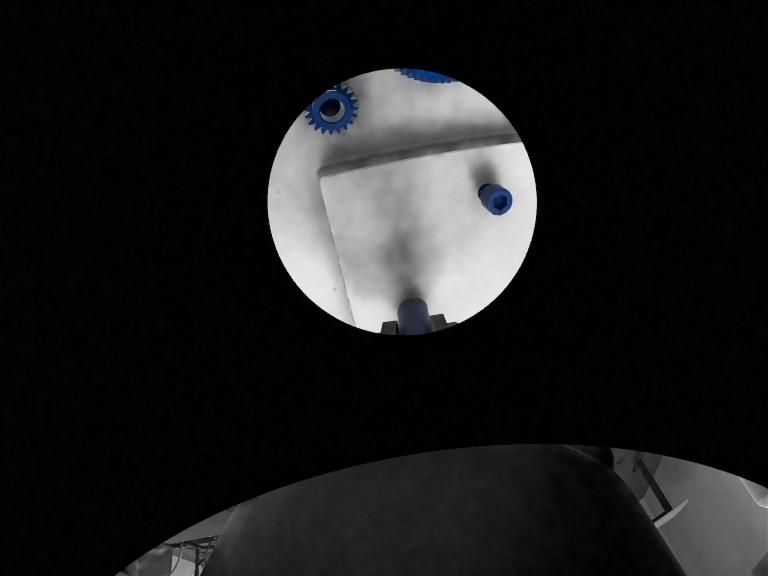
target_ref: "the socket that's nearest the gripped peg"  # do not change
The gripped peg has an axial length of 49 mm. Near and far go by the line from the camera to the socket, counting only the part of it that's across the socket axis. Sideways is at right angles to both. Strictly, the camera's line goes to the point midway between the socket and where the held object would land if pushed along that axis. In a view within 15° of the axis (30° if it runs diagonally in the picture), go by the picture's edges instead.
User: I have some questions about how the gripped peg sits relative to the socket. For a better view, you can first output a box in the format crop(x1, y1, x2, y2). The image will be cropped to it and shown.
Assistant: crop(370, 270, 470, 370)
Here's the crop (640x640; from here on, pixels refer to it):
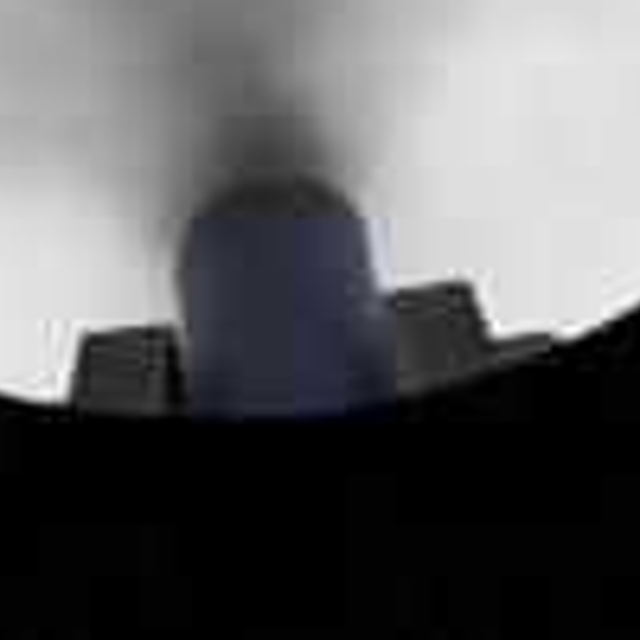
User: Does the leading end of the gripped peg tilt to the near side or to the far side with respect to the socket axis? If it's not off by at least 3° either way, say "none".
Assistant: Far side
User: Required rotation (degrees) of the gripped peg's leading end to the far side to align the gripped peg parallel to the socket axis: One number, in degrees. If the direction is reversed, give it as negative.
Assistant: -10
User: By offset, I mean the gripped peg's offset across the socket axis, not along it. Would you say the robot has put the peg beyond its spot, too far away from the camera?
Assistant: No
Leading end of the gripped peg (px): (273, 263)
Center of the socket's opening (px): (273, 263)
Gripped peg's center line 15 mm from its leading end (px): (284, 363)
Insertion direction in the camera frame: [-0.18, -0.54, 0.82]
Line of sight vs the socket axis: 40°
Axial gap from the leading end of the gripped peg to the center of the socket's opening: 2.7 mm
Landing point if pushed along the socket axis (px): (265, 244)
